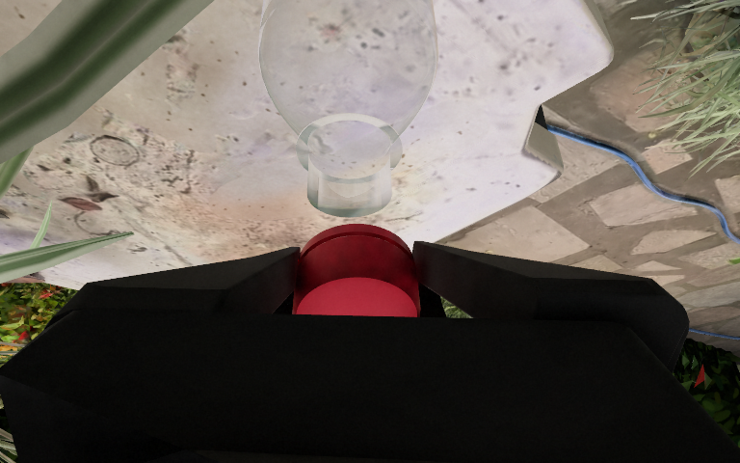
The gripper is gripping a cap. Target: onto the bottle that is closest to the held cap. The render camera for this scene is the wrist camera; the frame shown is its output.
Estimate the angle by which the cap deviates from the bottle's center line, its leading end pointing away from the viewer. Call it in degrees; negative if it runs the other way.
+20

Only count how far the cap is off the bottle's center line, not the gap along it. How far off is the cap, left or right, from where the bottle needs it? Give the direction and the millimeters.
2 mm right

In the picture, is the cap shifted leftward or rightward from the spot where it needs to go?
It's shifted rightward.

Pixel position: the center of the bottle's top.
[349, 195]

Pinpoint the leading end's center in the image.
[356, 268]

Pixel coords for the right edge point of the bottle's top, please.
[392, 195]

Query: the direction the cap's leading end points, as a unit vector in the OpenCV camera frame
[-0.03, -0.64, 0.76]

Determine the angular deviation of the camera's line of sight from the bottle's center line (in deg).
56

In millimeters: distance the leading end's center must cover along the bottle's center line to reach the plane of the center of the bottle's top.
24 mm

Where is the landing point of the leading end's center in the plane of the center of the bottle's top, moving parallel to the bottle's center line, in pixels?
[355, 195]
